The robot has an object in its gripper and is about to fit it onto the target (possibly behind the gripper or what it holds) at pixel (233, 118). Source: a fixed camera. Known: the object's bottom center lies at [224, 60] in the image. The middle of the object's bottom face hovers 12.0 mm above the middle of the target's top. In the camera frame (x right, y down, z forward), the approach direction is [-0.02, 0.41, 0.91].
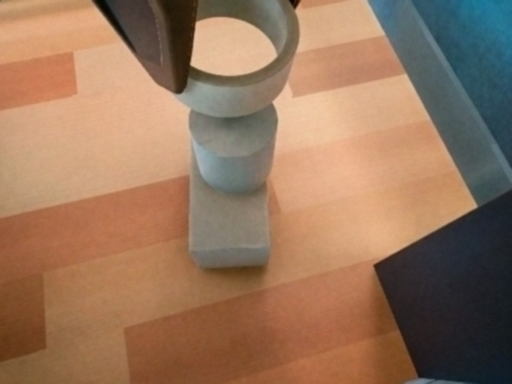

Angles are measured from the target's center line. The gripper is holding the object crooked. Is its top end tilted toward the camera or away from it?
toward
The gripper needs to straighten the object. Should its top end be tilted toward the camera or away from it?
away
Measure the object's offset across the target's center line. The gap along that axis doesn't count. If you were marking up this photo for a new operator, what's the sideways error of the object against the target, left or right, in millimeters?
Left, 1 mm
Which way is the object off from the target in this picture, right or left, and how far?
Left, 1 mm
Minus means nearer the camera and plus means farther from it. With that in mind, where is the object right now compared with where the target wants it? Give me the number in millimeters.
+13 mm
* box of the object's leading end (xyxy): [157, 8, 289, 117]
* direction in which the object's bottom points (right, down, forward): [-0.11, 0.33, 0.94]
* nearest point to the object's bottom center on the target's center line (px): [231, 94]
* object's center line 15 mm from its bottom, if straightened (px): [221, 20]
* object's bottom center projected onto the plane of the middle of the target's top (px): [226, 86]
